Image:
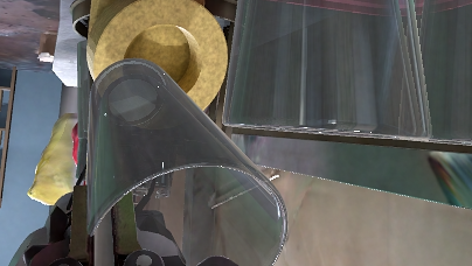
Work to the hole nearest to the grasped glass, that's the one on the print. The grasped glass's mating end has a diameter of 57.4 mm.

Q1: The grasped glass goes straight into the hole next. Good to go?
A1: No. Tilt the grasped glass's back end 2.6° to the right and 7.4° toward the top of the picture, pivoting on its leading end. Move the grasped glass 27.8 mm to the right and 13.7 mm toward the top of the picture. Then slide it straight in.
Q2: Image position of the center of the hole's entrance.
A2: (163, 65)
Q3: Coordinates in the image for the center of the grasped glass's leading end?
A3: (131, 96)
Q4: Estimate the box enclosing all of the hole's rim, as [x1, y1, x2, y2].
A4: [122, 24, 201, 104]
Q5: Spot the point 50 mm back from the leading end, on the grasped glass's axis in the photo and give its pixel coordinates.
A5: (147, 138)
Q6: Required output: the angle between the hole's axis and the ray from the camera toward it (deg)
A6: 22.6°
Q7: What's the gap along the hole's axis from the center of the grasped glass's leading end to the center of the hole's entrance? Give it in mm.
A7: 21.8 mm
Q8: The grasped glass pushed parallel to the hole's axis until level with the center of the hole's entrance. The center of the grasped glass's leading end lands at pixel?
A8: (124, 85)
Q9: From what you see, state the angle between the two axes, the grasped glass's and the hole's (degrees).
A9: 7.9°
